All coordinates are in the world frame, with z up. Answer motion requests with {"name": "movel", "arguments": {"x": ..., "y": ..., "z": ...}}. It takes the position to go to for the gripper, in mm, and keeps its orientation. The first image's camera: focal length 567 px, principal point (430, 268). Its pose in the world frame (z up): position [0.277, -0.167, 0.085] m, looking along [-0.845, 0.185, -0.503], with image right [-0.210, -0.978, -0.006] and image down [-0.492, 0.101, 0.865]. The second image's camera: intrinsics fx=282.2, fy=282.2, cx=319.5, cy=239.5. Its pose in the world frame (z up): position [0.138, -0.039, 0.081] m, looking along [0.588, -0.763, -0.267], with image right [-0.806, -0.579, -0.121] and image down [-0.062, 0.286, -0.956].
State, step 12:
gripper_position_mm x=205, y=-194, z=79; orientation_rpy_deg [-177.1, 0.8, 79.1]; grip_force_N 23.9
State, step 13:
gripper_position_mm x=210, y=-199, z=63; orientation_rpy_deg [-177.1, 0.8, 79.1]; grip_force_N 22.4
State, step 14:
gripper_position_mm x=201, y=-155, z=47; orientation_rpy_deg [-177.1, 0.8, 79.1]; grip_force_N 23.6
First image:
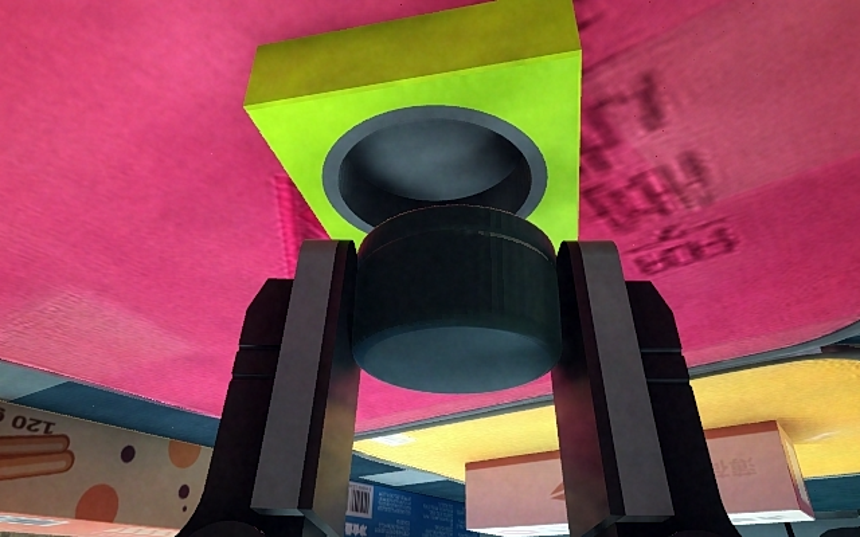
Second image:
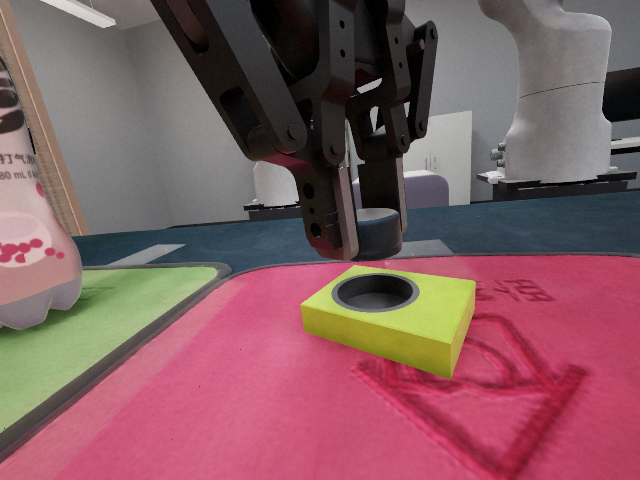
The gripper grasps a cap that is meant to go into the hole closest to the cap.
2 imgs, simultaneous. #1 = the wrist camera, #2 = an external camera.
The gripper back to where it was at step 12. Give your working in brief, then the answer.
Now at x=201, y=-155, z=47
Move by x=4, y=-39, z=32
x: 201 + 4 = 205
y: -155 - 39 = -194
z: 47 + 32 = 79
So: {"name": "movel", "arguments": {"x": 205, "y": -194, "z": 79}}
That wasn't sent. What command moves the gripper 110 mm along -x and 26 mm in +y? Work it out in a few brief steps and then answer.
Now at x=201, y=-155, z=47
Move by x=-110, y=26, z=0
x: 201 - 110 = 91
y: -155 + 26 = -129
z: 47 + 0 = 47
So: {"name": "movel", "arguments": {"x": 91, "y": -129, "z": 47}}
